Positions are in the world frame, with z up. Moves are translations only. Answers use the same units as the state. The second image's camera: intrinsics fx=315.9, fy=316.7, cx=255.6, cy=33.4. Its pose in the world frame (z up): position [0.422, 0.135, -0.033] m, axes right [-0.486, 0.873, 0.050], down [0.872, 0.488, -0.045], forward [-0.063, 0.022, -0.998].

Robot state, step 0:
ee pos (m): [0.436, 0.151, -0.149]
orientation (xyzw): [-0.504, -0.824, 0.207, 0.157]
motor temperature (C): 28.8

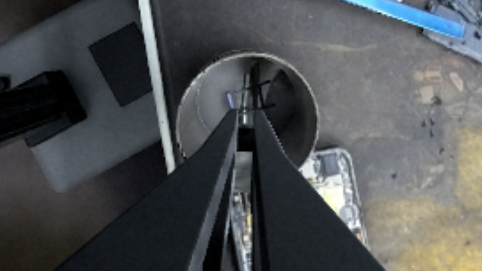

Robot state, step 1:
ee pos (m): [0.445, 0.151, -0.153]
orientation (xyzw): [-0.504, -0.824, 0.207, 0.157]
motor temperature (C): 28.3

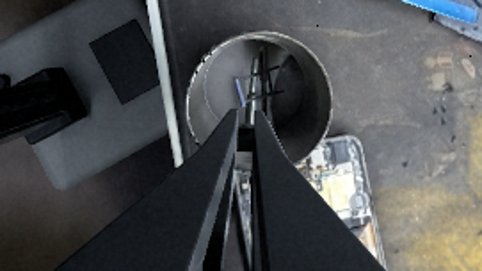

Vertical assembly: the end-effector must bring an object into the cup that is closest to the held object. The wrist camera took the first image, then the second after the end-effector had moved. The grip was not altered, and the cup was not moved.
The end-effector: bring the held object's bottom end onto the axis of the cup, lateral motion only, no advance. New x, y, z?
[0.432, 0.150, -0.153]

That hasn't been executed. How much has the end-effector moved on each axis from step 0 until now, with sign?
[0.009, 0.000, -0.004]

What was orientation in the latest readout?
[-0.504, -0.824, 0.207, 0.157]
